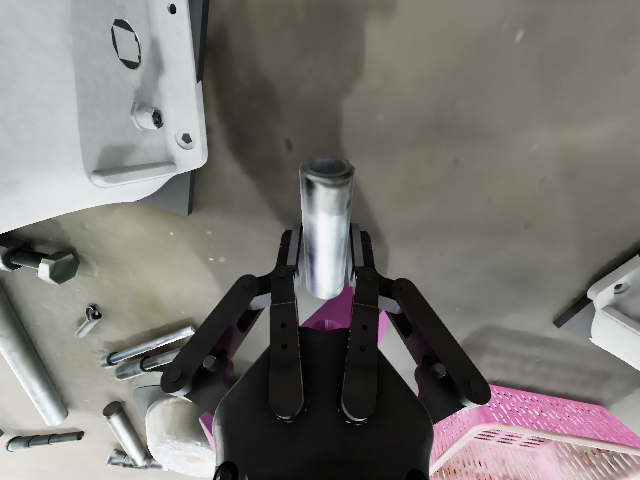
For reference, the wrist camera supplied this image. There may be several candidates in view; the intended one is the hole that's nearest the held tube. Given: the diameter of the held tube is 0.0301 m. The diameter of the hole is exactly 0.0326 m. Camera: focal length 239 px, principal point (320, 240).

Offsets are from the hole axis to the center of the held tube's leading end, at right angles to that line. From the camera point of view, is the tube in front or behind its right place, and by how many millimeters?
Behind, 13.7 mm
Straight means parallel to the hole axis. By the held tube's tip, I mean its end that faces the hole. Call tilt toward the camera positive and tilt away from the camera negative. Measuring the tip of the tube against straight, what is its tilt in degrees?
-12.1°
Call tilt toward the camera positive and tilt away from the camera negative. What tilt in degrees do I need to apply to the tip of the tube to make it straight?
+12.1°
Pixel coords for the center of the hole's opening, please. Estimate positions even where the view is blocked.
(327, 334)
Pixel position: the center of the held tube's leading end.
(324, 284)
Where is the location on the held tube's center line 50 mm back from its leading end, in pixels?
(325, 238)
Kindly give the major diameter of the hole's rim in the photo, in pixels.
38 px
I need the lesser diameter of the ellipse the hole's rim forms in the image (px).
32 px
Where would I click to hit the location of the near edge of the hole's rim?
(326, 351)
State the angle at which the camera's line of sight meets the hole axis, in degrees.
39.5 degrees
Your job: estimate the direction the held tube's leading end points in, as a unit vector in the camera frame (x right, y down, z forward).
[0.00, 0.75, 0.66]
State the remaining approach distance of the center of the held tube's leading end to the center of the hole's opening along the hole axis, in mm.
42.7 mm
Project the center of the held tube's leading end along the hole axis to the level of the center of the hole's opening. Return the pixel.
(323, 321)
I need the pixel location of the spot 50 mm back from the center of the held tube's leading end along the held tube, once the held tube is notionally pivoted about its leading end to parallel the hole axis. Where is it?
(326, 230)
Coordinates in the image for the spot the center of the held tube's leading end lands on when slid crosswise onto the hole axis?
(328, 296)
